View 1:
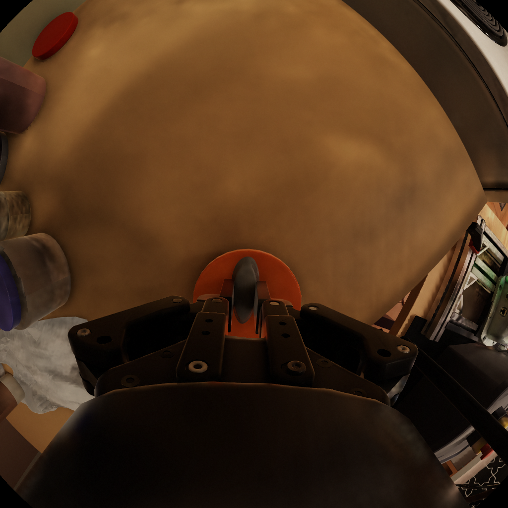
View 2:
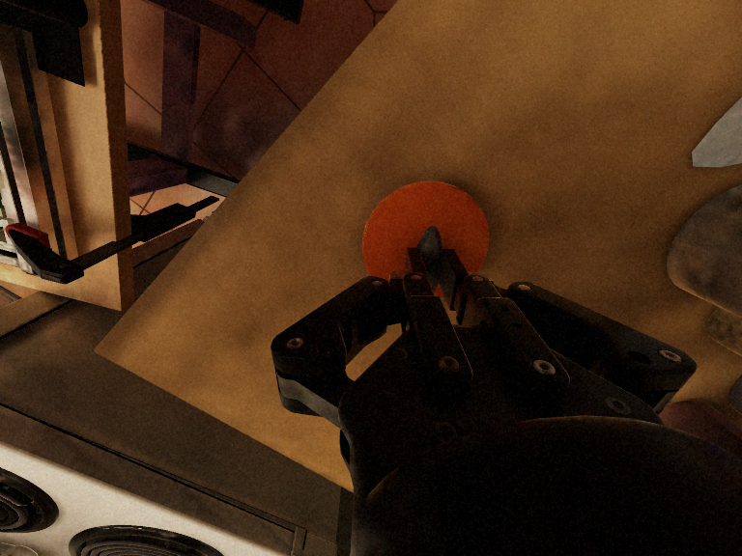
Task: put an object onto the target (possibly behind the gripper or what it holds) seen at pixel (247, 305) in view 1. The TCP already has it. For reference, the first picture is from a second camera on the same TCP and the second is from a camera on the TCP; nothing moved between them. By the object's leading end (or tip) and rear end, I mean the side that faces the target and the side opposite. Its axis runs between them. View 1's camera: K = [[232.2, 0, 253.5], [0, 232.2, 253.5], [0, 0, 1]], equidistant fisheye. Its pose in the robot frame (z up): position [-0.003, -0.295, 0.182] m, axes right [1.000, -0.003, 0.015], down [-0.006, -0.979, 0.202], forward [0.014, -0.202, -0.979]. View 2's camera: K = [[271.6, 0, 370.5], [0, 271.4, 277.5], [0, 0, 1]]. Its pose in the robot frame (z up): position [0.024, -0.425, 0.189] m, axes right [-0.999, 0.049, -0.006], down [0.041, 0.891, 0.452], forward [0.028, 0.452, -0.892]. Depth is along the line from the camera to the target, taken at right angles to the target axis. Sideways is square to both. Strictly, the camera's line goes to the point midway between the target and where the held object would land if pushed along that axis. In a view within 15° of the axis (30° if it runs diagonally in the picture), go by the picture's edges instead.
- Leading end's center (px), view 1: (244, 292)
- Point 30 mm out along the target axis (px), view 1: (246, 326)
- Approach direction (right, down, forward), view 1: [-0.01, -0.20, 0.98]
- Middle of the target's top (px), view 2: (425, 249)
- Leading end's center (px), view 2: (427, 265)
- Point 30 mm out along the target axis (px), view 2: (435, 269)
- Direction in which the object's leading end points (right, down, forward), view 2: [0.02, -0.43, 0.90]
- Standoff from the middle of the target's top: 1 mm
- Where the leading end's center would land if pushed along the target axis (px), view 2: (426, 264)
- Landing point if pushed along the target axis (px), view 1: (244, 291)
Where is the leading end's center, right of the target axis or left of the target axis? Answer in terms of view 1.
Left
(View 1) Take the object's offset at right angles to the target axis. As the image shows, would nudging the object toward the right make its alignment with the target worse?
No
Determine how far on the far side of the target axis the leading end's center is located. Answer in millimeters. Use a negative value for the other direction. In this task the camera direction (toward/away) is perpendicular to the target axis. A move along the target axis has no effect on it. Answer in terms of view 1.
-10
